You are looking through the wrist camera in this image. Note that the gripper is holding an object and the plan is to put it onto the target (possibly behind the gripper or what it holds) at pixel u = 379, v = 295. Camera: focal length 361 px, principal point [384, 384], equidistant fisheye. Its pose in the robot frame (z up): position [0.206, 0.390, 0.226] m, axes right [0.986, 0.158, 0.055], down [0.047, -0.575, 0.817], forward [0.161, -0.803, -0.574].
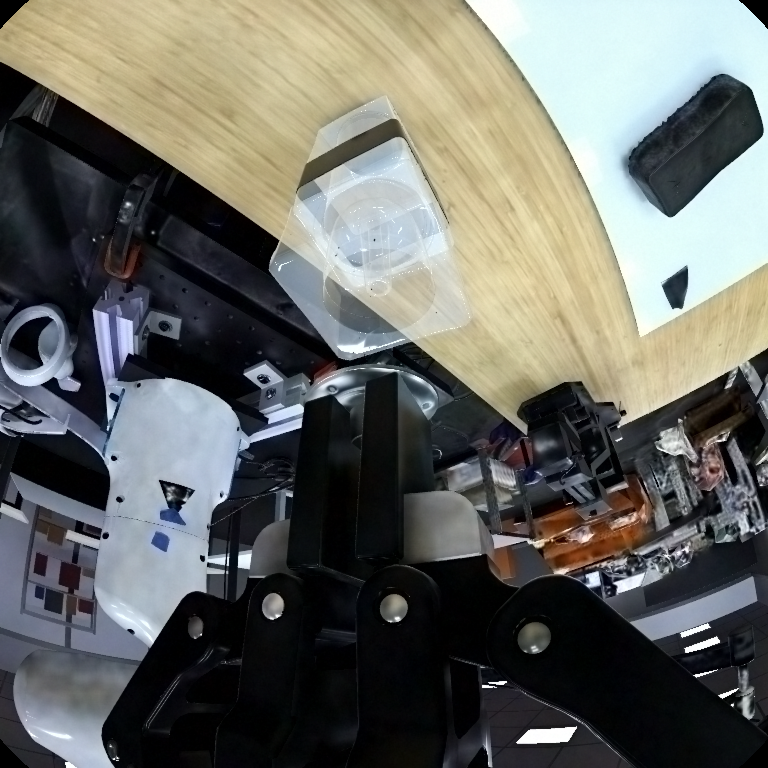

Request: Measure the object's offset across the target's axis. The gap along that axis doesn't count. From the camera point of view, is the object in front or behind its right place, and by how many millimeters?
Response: Behind, 6.2 mm

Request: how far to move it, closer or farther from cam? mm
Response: closer, 6.2 mm

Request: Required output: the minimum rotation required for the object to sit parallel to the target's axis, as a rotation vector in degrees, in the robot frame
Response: [0, 0, 0]

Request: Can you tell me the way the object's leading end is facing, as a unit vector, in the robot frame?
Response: [0.00, 0.00, -1.00]

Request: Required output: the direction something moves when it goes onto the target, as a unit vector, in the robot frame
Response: [0.00, 0.00, -1.00]

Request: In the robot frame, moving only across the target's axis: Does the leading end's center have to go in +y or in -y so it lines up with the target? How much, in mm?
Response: +y, 6.7 mm

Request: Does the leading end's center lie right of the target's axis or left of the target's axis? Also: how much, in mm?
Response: left, 3.4 mm
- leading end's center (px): [371, 405]
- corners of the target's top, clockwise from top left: [262, 266], [435, 196], [476, 325], [342, 365]
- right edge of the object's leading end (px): [438, 401]
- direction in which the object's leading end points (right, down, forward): [-0.06, -0.82, 0.58]
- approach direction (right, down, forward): [-0.05, -0.82, 0.57]
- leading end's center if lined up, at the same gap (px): [385, 390]
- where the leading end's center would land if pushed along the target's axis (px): [367, 312]
